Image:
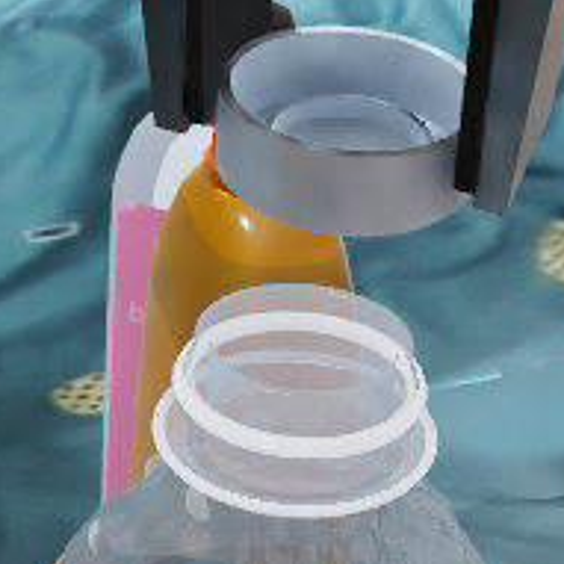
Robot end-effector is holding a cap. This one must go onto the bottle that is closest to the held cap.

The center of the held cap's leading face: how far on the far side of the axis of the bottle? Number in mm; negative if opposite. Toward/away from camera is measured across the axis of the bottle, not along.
+2.0
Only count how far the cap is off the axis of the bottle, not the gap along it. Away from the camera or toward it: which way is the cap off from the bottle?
away
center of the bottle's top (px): [305, 337]
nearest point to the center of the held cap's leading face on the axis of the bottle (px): [321, 172]
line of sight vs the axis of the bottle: 58.9 degrees
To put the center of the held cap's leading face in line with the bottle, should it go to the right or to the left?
left
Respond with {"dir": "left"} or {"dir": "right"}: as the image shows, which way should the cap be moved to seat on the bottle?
{"dir": "left"}
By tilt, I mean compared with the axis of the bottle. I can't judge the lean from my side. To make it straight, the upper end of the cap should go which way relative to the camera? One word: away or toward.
away
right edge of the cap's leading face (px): [475, 181]
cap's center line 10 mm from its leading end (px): [352, 101]
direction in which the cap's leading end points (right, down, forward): [-0.13, 0.82, 0.56]
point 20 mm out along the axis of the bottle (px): [318, 208]
